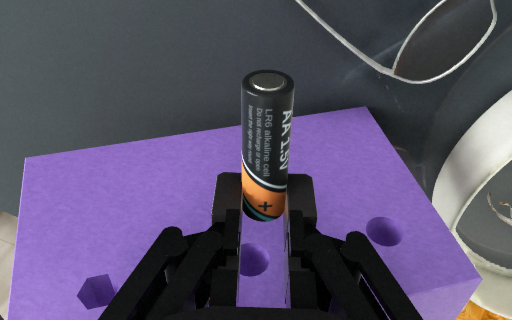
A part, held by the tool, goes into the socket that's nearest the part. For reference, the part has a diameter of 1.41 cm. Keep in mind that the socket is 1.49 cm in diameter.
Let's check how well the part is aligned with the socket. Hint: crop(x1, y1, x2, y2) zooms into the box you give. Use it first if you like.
crop(110, 10, 420, 320)
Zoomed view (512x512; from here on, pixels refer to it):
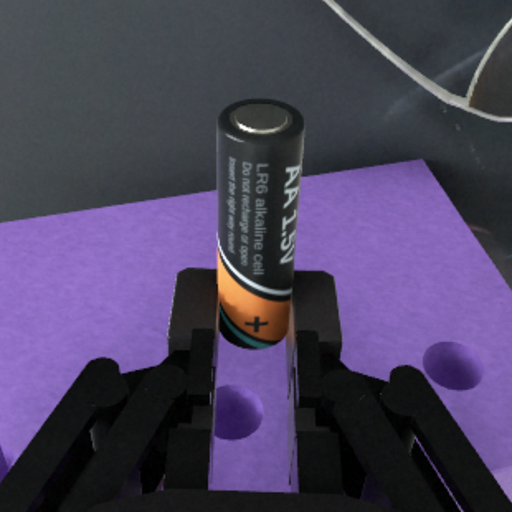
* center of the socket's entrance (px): (231, 411)
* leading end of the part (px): (253, 330)
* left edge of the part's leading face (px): (220, 329)
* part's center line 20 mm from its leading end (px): (256, 252)
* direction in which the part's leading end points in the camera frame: [-0.02, 0.77, 0.64]
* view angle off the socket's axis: 33 degrees
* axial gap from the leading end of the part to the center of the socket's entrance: 33.7 mm
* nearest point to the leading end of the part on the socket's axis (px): (233, 317)
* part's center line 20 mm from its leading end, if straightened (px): (257, 259)
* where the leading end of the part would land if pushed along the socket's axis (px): (248, 423)
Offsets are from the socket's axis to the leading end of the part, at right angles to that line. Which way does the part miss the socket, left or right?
right
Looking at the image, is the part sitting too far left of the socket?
No
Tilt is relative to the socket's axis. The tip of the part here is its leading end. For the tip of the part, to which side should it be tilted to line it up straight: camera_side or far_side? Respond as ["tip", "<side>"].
["tip", "far_side"]
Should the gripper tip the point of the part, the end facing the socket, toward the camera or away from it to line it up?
Away from it
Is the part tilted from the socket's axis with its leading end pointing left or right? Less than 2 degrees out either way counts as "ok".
ok
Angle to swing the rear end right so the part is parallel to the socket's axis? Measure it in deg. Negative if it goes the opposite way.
+1
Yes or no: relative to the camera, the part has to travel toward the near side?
No
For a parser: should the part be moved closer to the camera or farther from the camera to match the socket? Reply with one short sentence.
It should be moved farther from the camera.
